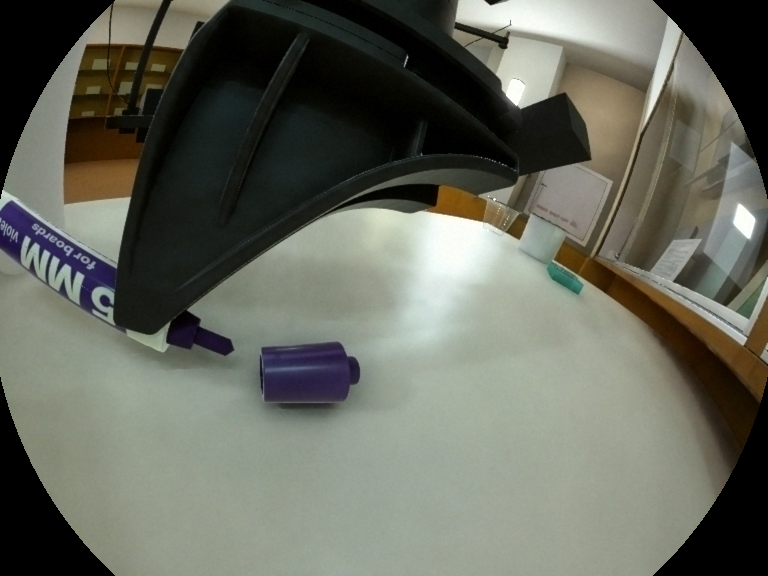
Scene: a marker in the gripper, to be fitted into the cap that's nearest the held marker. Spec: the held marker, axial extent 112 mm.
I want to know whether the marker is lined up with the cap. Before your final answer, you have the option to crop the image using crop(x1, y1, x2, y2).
crop(130, 260, 290, 420)
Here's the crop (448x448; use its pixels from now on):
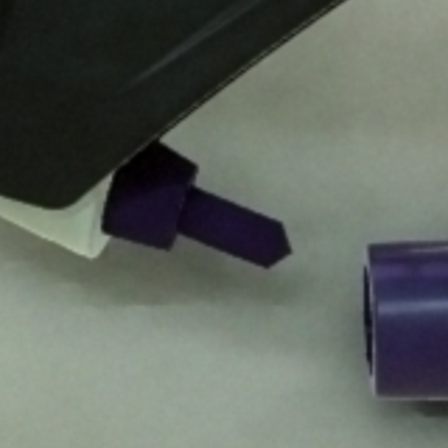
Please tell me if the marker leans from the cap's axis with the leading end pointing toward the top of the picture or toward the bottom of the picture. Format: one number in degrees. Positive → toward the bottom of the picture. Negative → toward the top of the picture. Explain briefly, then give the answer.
Leading end at [293, 252]
10 mm back along its center line: [201, 216]
If it were straight, that would be at [197, 249]
The difference has a component of 32.3 px toward the top of the picture
At about 10.25 px/mm, that's 32.3 / 10.25 = 3.2 mm
Its rear end leans asin(3.2 / 10) = 19° that way, so its leading end points toward the bottom of the picture
Answer: 19
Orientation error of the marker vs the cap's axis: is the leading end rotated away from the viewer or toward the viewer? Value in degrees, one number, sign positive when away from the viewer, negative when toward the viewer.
7
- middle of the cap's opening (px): [367, 320]
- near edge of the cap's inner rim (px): [372, 323]
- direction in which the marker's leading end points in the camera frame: [0.79, 0.39, 0.48]
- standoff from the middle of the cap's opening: 7.4 mm
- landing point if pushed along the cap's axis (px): [363, 253]
